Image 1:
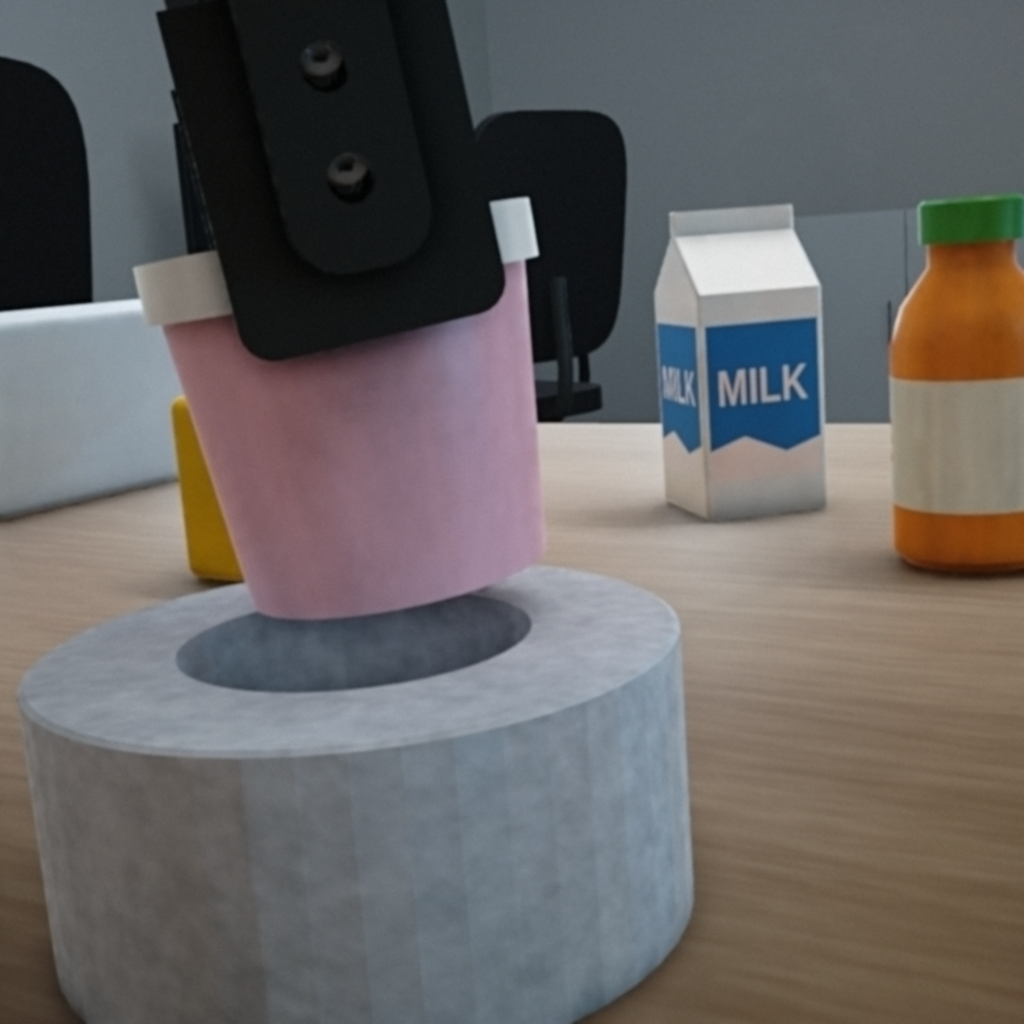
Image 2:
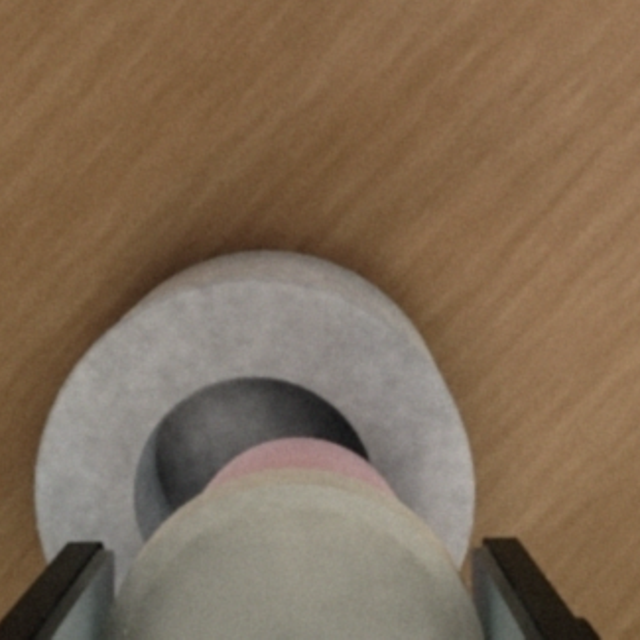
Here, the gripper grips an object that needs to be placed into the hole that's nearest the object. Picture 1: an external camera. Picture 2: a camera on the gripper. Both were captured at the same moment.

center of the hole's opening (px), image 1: (355, 635)
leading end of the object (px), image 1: (400, 571)
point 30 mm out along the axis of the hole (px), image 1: (335, 425)
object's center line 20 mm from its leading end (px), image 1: (374, 440)
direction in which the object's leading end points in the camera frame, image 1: [0.17, 0.97, 0.19]
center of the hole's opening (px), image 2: (254, 495)
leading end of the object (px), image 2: (298, 549)
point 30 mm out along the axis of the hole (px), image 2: (240, 569)
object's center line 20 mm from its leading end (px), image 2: (296, 592)
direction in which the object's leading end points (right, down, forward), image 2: [-0.01, 0.06, 1.00]
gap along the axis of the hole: 6 mm
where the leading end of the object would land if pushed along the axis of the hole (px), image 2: (299, 534)
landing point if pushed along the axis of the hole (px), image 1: (403, 613)
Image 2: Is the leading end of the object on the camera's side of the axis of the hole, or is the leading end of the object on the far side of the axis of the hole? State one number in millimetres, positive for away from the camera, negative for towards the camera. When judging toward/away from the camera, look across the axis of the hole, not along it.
7
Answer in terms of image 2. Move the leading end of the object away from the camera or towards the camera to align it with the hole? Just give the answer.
towards
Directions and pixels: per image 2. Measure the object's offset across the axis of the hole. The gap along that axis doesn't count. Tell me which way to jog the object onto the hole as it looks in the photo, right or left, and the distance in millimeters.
Left, 10 millimeters
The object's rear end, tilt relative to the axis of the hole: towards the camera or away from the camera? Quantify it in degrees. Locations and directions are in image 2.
6° towards
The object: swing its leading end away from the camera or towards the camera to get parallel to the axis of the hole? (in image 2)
towards
